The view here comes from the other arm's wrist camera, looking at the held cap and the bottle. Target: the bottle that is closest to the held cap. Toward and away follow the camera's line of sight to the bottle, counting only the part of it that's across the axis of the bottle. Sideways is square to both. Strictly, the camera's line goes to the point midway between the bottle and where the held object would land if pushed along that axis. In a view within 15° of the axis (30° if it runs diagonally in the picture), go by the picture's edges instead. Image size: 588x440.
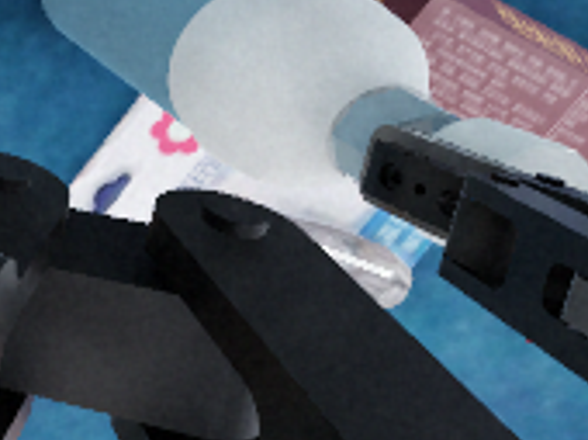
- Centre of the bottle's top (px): x=425, y=161
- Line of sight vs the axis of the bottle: 48 deg
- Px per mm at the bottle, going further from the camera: 3.2
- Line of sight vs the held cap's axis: 51 deg
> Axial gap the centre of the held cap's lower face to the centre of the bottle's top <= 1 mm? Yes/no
No
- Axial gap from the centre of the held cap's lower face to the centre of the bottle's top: 10.4 mm
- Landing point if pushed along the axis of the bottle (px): x=433, y=162
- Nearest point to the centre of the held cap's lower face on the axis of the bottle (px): x=458, y=181
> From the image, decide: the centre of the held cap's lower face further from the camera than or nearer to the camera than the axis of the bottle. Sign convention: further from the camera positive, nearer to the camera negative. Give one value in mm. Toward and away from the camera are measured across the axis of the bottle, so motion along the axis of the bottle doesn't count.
2.2
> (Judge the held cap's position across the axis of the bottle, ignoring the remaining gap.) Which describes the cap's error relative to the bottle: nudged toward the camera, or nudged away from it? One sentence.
It's nudged away from the camera.
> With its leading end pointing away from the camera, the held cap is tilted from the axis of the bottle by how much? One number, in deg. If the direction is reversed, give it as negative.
-1
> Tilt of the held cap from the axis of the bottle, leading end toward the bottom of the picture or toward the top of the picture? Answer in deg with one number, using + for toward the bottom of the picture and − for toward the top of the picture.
8
